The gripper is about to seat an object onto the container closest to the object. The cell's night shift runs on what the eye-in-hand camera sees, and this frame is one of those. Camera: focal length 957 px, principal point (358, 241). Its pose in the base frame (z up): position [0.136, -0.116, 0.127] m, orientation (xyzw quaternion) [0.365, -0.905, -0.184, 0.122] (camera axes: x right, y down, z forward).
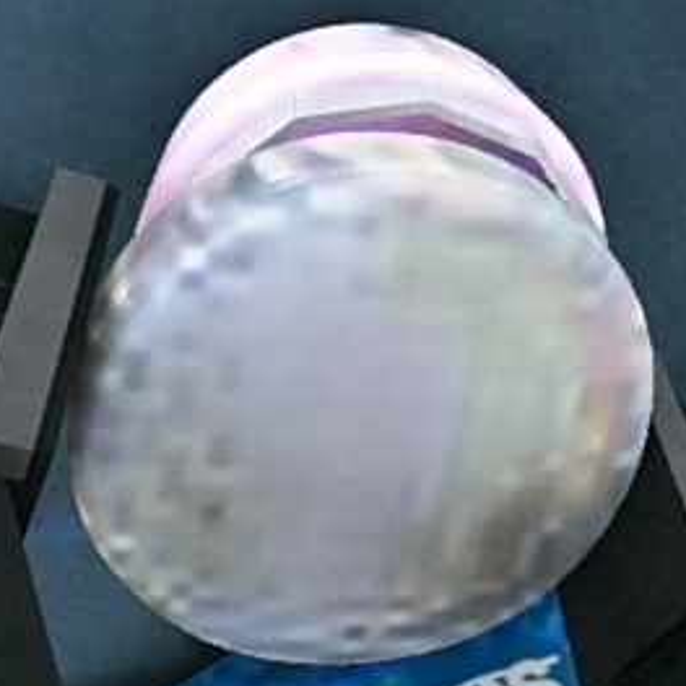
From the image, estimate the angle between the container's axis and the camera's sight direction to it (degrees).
31
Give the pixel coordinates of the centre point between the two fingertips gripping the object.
(347, 325)
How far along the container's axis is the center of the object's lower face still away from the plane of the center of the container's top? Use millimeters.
9.4 mm
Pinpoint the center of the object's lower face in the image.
(358, 395)
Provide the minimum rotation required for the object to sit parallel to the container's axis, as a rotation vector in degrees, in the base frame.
[-3, 2, 0]
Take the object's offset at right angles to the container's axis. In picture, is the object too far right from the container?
No
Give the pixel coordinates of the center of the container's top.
(386, 325)
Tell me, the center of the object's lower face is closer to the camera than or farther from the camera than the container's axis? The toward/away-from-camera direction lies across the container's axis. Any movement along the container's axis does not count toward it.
Farther
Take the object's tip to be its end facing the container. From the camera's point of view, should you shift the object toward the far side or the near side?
The near side
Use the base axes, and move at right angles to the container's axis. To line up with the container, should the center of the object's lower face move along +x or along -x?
-x
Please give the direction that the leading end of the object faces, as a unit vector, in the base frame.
[0.04, 0.06, -1.00]
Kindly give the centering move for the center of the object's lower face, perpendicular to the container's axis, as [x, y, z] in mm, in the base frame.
[-0.7, -5.1, 0.0]
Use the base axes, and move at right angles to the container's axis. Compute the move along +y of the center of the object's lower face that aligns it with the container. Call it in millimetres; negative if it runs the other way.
-5.1
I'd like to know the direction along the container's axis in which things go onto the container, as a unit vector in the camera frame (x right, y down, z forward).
[-0.09, -0.42, 0.90]
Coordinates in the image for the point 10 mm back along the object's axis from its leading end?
(374, 450)
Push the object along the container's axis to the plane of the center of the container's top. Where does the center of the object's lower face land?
(351, 350)
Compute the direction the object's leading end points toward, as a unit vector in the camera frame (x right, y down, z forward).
[-0.15, -0.40, 0.90]
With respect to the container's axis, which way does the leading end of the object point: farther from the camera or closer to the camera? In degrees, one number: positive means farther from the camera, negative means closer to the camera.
0
